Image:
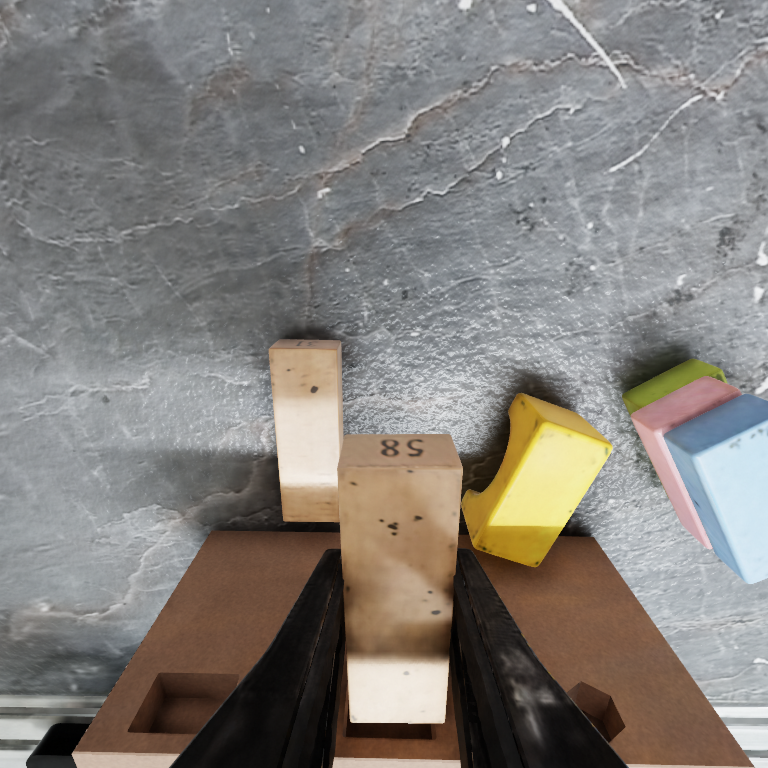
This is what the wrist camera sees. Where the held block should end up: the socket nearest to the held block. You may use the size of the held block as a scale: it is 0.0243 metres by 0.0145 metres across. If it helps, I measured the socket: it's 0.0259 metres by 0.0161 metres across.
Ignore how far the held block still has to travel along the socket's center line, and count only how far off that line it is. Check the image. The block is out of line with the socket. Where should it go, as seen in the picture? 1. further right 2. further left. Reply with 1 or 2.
2

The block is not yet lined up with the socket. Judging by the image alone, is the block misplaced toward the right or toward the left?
Toward the right

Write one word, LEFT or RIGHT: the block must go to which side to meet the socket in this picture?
LEFT

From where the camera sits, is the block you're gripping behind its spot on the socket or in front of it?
In front
